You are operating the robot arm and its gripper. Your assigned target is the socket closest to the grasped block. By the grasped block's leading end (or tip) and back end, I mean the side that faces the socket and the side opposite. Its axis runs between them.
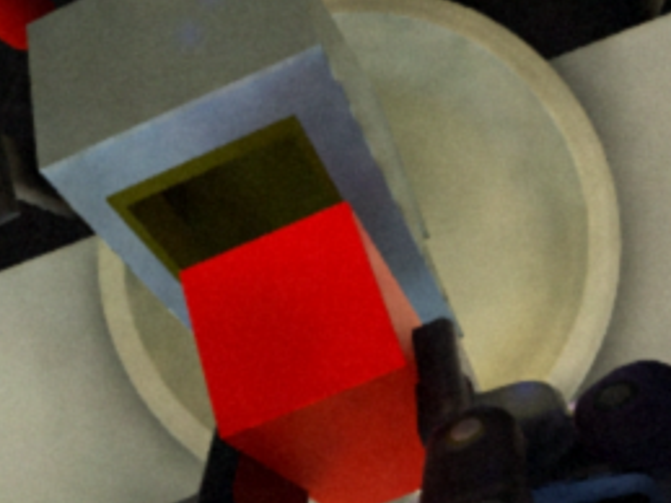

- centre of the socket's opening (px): [272, 259]
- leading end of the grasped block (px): [320, 309]
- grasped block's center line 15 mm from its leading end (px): [344, 382]
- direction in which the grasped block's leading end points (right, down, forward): [-0.30, -0.74, 0.61]
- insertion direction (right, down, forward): [-0.29, -0.70, 0.65]
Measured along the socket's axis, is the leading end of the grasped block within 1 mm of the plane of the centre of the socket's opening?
no
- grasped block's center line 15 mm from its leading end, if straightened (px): [343, 380]
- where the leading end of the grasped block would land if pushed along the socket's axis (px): [299, 244]
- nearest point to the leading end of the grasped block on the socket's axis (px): [291, 324]
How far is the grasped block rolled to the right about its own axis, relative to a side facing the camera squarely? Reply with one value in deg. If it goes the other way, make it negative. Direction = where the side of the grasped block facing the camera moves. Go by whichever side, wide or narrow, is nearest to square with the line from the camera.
-10
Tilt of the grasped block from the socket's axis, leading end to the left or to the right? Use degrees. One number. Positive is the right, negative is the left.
0
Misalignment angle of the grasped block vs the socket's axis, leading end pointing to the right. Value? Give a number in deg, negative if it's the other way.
0
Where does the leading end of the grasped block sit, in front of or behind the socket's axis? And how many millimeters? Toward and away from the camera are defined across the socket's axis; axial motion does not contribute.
2 mm in front
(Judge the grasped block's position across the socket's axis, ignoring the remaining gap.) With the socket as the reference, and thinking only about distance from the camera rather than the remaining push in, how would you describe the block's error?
Closer to the camera than the target
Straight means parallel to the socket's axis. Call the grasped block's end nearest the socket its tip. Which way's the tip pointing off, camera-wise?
Toward the camera.
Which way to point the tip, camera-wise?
Away from the camera.
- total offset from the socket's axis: 6 mm
